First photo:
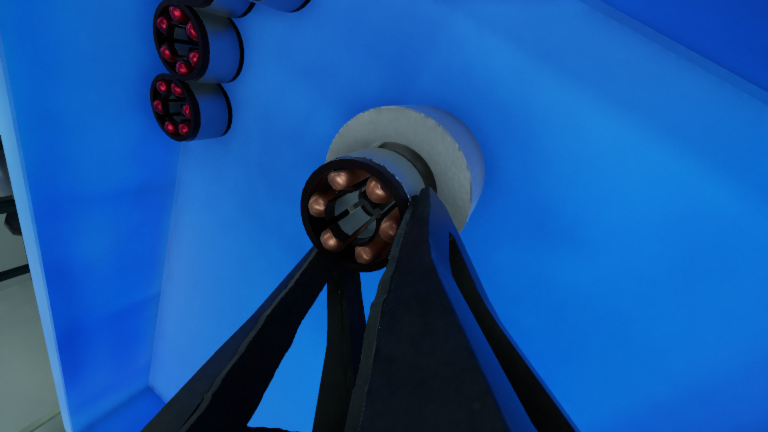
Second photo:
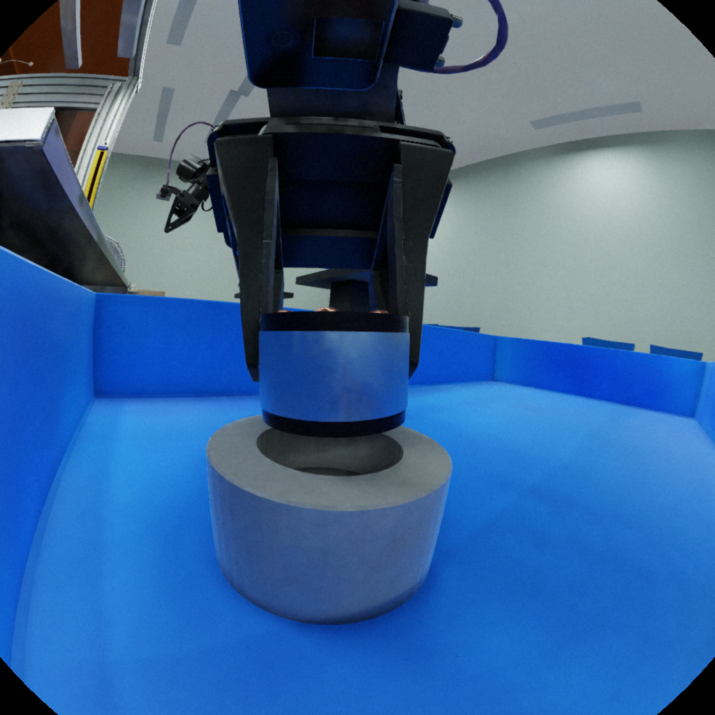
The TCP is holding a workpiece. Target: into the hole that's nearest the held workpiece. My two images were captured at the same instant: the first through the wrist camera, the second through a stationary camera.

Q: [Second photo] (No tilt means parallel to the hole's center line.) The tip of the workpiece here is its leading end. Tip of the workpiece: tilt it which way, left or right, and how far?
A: 4° to the left
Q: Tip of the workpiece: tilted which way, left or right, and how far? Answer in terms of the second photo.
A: 4° to the right
